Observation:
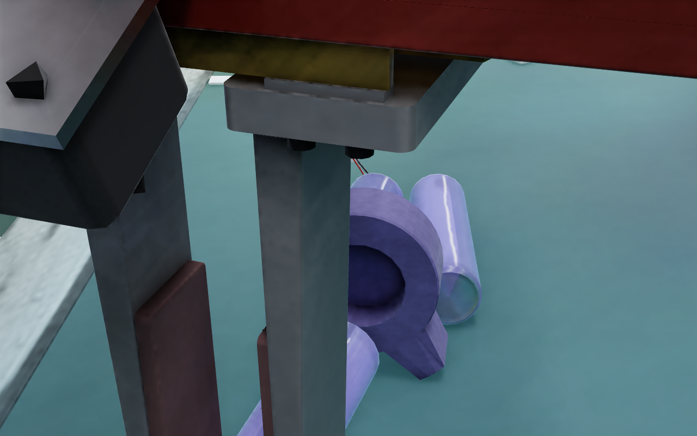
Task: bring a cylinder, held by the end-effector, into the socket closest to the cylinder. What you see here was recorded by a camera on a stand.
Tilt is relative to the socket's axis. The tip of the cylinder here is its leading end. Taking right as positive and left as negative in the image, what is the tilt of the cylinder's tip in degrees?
10.7°

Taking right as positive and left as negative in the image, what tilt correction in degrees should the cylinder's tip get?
-10.7°

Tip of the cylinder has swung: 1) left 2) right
2

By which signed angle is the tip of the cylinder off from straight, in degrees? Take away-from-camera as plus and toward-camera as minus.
-10.7°

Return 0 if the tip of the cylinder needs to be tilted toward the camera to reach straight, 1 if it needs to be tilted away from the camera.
1

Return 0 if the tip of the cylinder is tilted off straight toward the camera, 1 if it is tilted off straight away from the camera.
0
